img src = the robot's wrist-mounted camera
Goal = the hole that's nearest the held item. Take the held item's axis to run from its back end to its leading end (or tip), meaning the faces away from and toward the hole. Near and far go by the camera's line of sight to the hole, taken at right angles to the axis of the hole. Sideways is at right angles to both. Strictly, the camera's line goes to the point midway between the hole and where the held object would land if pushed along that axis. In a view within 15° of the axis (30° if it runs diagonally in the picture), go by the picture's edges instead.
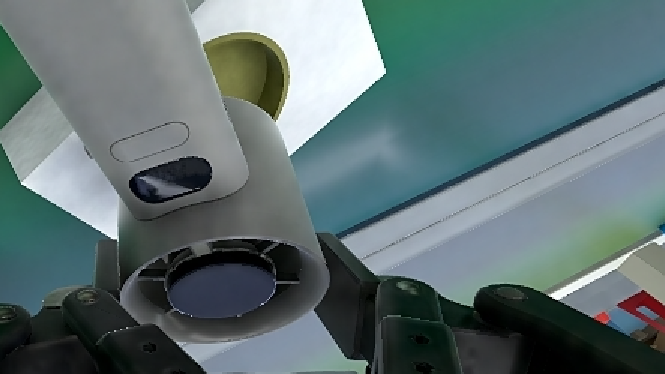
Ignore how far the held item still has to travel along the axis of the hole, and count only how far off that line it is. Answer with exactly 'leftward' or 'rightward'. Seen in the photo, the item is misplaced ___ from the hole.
leftward
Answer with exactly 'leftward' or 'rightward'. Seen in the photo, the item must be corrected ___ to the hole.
rightward
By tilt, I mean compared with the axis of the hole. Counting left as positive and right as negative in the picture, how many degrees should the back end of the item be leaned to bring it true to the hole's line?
-21°
